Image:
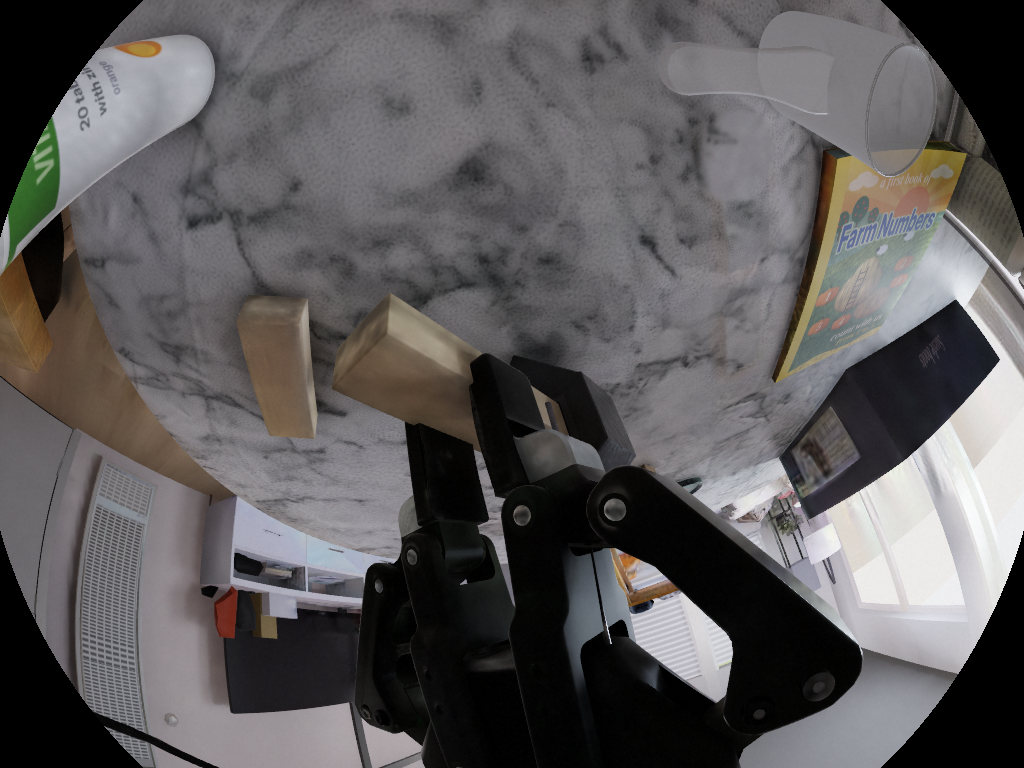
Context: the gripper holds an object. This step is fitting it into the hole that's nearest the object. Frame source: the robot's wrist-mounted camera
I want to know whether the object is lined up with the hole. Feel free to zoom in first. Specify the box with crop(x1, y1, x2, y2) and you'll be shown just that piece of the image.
crop(350, 180, 710, 540)
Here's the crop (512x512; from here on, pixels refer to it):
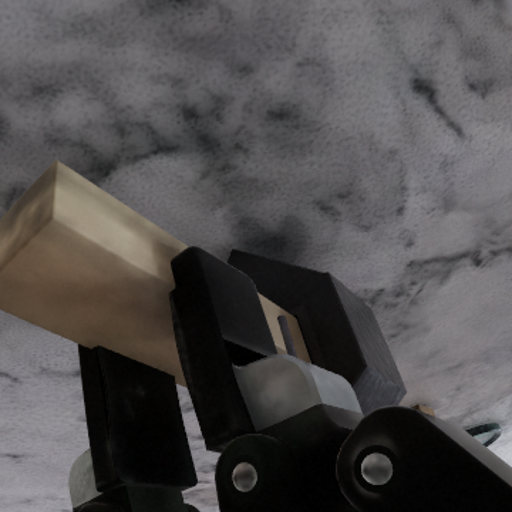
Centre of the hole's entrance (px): (265, 363)
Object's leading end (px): (266, 363)
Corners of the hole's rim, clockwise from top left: (222, 359), (296, 314), (315, 366), (234, 410)
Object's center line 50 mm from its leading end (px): (119, 287)
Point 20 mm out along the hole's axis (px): (218, 340)
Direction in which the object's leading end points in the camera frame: [0.62, 0.39, 0.68]
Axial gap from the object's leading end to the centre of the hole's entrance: 0.35 cm
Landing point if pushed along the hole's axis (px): (273, 366)
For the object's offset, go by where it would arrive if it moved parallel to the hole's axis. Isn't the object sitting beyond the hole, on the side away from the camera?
No
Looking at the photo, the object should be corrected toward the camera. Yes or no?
No
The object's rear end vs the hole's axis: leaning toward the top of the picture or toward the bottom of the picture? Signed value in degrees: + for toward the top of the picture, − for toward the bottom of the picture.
1
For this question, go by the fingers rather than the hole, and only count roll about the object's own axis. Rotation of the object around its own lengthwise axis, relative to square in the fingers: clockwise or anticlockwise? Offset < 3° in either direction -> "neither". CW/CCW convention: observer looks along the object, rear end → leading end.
neither
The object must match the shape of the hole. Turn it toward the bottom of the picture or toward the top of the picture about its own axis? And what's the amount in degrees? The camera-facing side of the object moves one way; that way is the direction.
0°
